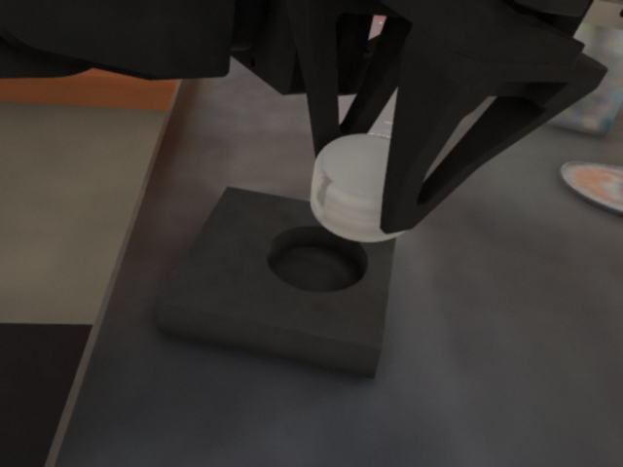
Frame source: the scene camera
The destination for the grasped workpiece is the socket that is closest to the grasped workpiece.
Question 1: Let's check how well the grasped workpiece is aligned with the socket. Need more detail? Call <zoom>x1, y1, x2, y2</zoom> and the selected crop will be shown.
<zoom>220, 130, 510, 420</zoom>
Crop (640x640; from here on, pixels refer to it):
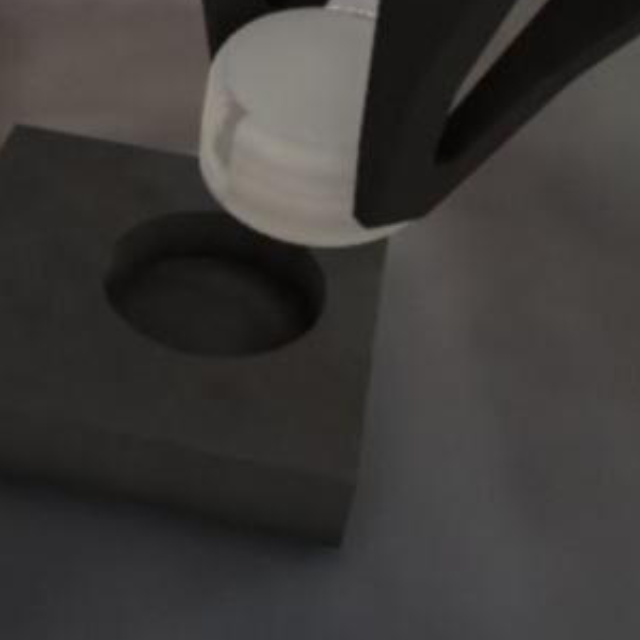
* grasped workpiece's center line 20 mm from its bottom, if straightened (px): (334, 64)
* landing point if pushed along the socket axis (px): (296, 284)
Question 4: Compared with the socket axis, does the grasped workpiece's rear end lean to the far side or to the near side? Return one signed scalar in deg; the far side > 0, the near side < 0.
-10
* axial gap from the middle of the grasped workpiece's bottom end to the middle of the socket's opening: 27.8 mm
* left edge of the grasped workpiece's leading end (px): (199, 149)
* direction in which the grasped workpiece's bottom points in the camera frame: [-0.04, 0.68, 0.73]
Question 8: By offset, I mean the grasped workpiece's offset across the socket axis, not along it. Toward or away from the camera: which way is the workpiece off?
Away from the camera
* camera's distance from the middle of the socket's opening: 23.1 cm
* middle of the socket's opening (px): (214, 278)
